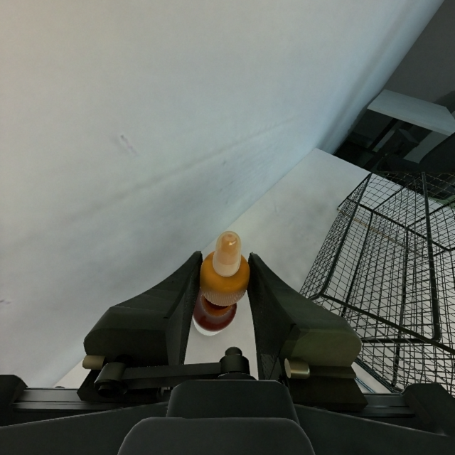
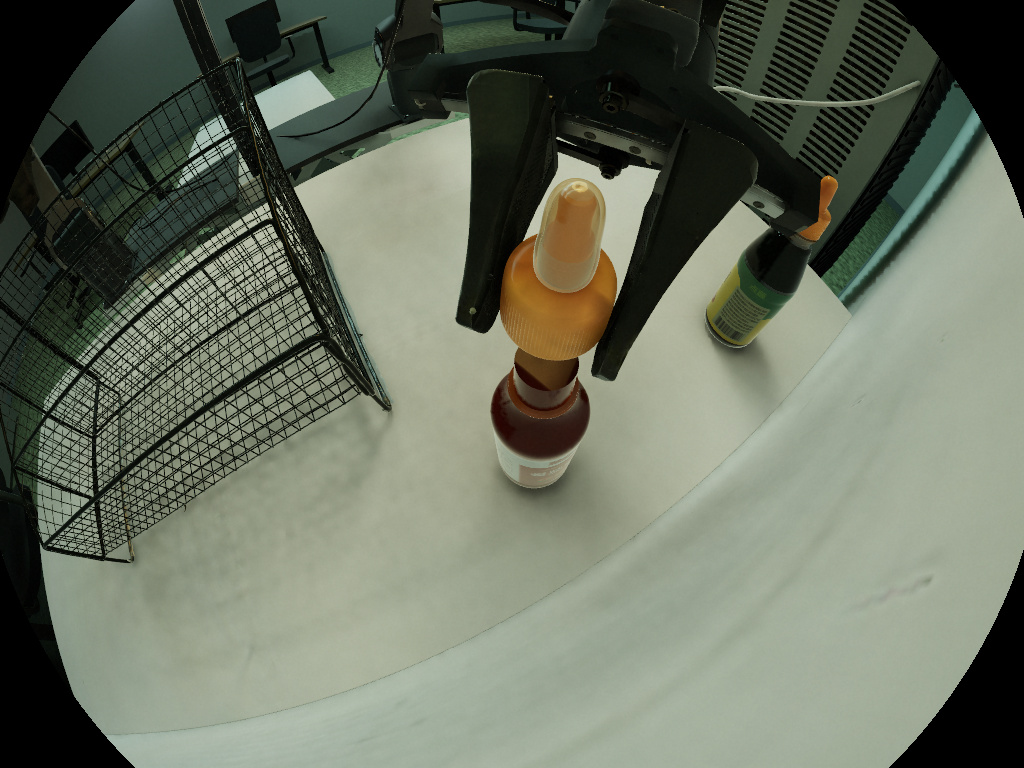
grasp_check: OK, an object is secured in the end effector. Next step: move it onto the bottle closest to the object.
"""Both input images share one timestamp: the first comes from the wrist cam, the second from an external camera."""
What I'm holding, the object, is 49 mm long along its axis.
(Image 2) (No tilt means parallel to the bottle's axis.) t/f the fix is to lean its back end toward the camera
false

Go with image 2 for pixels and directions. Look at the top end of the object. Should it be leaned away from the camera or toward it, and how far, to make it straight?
Away from the camera, 9 degrees

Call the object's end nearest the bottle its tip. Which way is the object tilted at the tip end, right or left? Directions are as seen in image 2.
Left

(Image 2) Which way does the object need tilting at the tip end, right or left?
Right

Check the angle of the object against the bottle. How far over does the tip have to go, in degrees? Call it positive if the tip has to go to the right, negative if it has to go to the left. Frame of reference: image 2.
+2°
